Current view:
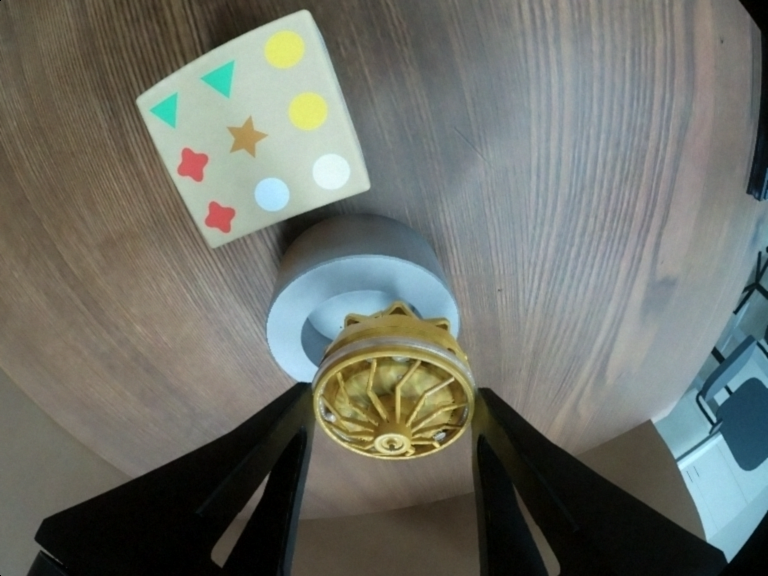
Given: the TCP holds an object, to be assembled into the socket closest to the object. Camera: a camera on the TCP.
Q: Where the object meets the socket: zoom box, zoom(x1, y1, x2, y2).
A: zoom(210, 226, 560, 576)
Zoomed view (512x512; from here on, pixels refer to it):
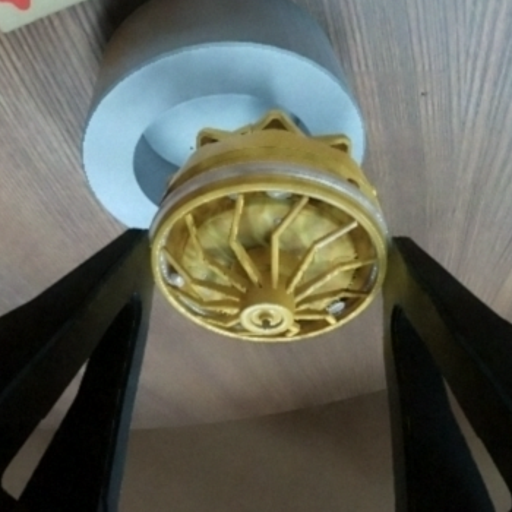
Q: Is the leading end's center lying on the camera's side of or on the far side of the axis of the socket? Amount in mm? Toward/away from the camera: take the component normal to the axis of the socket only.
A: Camera's side, 8 mm
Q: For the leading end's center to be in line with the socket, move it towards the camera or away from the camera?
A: Away
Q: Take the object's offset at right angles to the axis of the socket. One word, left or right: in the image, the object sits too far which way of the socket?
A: right
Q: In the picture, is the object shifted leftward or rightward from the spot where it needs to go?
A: It's shifted rightward.
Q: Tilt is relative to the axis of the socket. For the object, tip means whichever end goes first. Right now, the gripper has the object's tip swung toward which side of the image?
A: Right
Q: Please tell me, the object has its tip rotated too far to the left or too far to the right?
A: Too far to the right.
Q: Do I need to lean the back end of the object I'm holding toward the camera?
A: No.
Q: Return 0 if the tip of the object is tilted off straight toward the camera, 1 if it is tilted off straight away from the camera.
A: 1
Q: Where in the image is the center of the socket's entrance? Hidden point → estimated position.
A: (225, 168)
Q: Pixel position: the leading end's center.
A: (270, 199)
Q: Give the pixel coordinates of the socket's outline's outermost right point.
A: (316, 156)
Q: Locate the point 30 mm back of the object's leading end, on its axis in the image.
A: (266, 295)
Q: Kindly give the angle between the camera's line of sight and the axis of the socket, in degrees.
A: 46°
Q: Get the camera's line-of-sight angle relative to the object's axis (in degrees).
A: 39°
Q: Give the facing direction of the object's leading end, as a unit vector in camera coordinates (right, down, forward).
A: [0.05, -0.44, 0.89]
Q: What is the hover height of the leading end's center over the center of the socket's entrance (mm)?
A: 20 mm
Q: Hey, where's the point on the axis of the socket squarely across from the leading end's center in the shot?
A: (230, 224)
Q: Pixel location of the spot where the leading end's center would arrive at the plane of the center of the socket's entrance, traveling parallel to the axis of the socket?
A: (260, 144)
